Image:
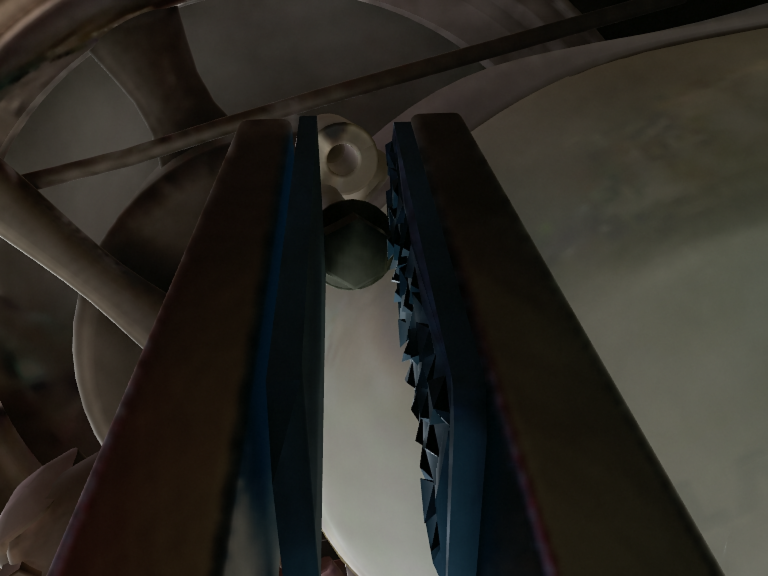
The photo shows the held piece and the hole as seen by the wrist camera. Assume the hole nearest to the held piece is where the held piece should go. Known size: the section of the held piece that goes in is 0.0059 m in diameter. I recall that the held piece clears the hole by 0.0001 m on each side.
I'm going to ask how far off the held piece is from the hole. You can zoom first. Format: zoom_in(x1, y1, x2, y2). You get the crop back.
zoom_in(230, 100, 370, 240)
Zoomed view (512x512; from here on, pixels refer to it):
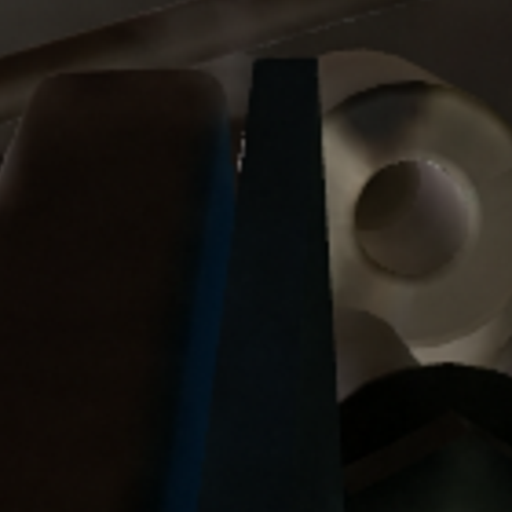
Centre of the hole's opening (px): (412, 218)
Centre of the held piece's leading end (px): (345, 368)
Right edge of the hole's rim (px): (470, 217)
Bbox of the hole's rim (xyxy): [355, 160, 469, 276]
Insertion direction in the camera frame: [-0.18, -0.28, 0.94]
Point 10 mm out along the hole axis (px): (436, 242)
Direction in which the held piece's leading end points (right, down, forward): [-0.17, -0.28, 0.95]
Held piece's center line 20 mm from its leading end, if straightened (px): (396, 454)
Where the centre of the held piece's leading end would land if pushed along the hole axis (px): (294, 283)
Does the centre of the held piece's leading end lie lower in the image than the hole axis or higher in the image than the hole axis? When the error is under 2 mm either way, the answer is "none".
Lower
